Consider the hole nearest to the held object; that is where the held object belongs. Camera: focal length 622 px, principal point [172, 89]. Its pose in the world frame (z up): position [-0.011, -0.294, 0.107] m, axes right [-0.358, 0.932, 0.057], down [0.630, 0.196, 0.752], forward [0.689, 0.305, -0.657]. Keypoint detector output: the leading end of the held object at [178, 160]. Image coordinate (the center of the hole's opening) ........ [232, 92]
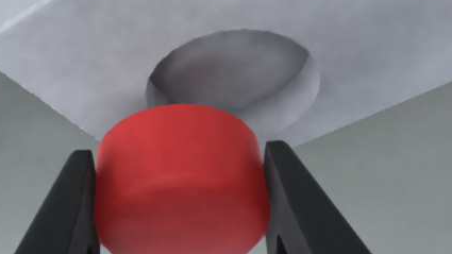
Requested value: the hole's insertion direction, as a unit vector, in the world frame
[0.00, 0.00, -1.00]
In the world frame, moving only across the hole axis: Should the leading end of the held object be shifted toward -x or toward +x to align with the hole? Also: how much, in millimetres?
8.6 mm -x
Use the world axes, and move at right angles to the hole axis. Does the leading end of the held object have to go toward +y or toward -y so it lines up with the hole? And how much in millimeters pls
8.6 mm +y
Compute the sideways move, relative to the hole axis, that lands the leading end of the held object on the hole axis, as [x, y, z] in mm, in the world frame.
[-8.6, 8.6, 0.0]
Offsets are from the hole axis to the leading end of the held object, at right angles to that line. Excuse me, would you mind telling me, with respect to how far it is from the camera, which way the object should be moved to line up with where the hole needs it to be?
Nearer the camera
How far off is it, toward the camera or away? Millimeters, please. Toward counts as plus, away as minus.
-3.6 mm
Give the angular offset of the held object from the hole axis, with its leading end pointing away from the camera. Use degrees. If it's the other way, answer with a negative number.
4
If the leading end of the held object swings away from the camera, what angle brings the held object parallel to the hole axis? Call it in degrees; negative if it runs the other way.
-4
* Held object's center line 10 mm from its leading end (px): [181, 205]
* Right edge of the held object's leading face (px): [260, 151]
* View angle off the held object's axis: 52°
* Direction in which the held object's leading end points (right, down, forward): [-0.04, -0.71, 0.71]
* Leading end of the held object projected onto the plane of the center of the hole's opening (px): [174, 111]
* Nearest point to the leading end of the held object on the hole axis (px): [240, 141]
